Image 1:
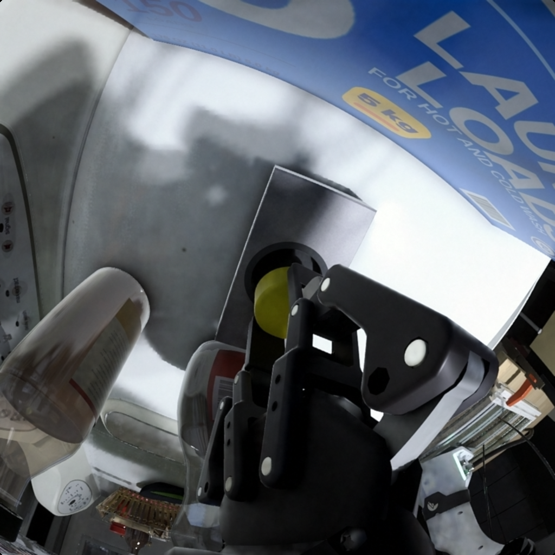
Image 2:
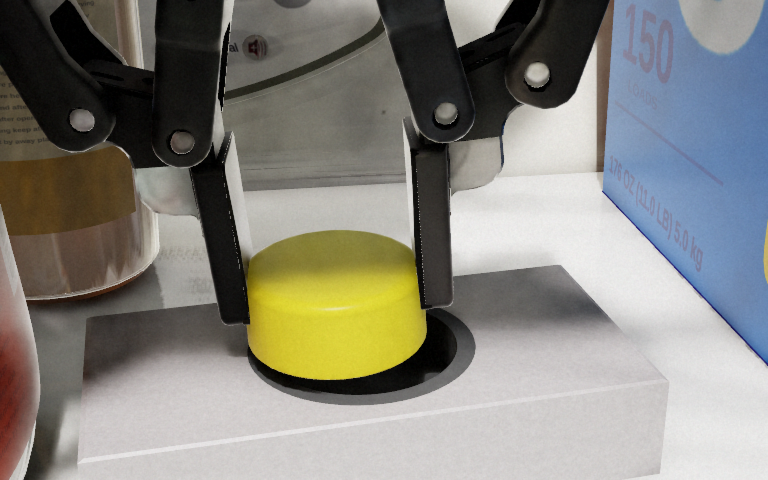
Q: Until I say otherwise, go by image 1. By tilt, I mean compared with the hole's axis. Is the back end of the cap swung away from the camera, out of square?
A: Yes
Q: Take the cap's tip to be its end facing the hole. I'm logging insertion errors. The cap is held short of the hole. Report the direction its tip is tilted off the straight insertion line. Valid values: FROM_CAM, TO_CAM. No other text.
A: TO_CAM
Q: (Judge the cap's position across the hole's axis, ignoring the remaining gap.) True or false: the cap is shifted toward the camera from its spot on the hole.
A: False
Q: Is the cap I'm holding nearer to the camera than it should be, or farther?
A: It's farther than it should be.
